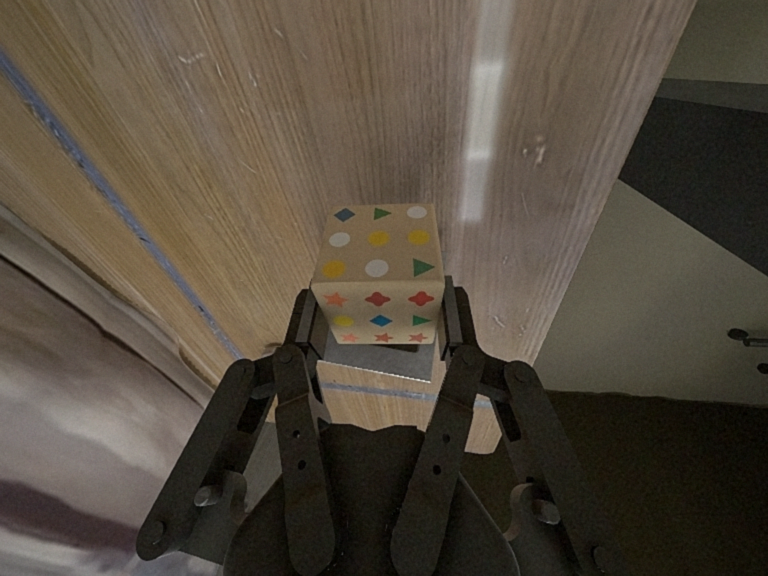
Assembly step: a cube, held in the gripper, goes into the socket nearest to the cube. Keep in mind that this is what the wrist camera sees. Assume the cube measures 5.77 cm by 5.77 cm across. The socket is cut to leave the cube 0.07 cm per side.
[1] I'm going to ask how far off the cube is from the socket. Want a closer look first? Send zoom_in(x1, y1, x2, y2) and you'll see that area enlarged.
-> zoom_in(280, 210, 480, 410)
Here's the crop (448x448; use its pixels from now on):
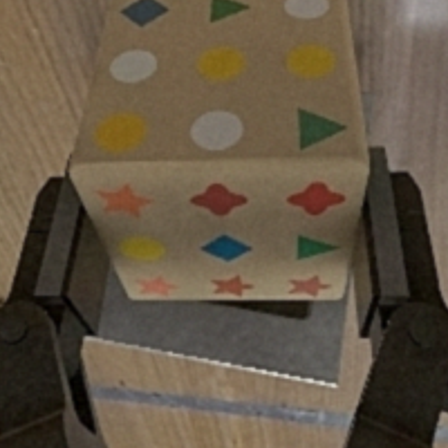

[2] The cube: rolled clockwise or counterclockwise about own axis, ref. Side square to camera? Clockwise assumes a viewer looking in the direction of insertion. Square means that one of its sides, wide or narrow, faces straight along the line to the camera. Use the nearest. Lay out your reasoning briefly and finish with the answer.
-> Across its leading end, its midline runs from [142, 212] to [334, 210]
Square to the camera, that would run from [141, 222] to [333, 201]
So it's rolled about 7° clockwise
Answer: Clockwise

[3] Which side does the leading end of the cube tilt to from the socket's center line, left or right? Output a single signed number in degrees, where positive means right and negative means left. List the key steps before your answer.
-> Leading end at [237, 211]
50 mm back along its center line: [224, 89]
If it were straight, that would be at [233, 169]
The difference has a component of 10.2 px left
At about 4.6 px/mm, that's 10.2 / 4.6 = 2.2 mm
Its rear end leans asin(2.2 / 50) = 3° that way, so its leading end points right
Answer: +3

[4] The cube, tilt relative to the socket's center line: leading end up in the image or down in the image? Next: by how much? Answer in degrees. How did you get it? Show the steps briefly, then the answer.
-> Leading end at [237, 211]
50 mm back along its center line: [224, 89]
If it were straight, that would be at [233, 169]
The difference has a component of 85.9 px up in the image
At about 4.38 px/mm, that's 85.9 / 4.38 = 19.6 mm
Its rear end leans asin(19.6 / 50) = 23° that way, so its leading end points down in the image
Answer: 23° down

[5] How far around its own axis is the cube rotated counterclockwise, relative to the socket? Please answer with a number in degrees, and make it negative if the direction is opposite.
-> +10

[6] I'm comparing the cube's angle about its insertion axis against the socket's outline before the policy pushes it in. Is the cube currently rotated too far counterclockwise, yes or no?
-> Yes.

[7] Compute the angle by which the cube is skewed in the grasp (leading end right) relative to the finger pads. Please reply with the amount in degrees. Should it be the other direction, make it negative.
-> 0

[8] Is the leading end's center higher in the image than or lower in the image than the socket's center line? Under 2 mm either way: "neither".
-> Lower

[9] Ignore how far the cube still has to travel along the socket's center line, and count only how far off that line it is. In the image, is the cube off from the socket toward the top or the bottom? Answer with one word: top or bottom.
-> bottom

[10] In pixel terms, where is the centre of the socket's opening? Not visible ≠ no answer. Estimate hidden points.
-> [238, 218]

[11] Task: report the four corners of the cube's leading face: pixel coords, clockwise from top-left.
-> [153, 140], [328, 136], [343, 301], [128, 301]

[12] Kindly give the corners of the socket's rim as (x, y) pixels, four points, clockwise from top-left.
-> [171, 124], [335, 151], [310, 321], [135, 289]

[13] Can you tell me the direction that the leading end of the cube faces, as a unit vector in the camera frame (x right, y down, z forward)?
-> [0.07, 0.60, 0.80]

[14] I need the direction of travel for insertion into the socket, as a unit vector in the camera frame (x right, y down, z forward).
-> [0.02, 0.24, 0.97]

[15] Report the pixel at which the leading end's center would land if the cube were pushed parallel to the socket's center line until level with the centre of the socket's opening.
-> [238, 226]

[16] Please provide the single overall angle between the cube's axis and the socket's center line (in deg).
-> 23
